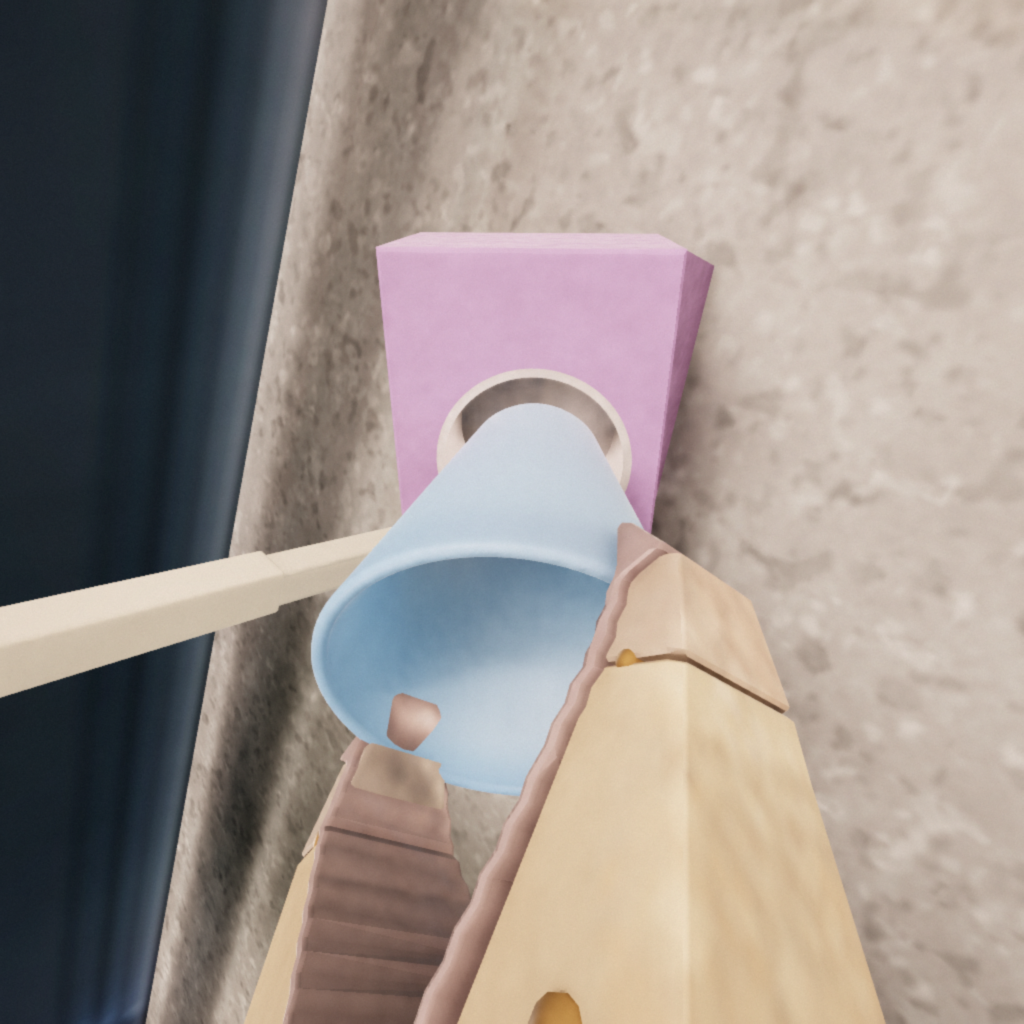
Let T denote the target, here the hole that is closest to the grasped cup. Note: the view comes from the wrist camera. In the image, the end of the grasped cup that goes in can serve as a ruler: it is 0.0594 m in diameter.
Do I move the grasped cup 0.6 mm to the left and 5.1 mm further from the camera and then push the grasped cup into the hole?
Not yet. Tilt the grasped cup's rear end 9.5° nearer to the camera, pivoting on its leading end. Then make that move, and guide it straight in.
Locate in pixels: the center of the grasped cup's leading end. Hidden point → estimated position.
(535, 457)
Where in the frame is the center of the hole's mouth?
(532, 465)
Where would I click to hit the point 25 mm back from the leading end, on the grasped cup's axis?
(529, 503)
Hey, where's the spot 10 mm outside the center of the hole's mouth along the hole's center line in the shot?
(531, 477)
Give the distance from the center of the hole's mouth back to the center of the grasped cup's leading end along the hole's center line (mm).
5.1
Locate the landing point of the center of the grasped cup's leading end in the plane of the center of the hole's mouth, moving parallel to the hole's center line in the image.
(536, 451)
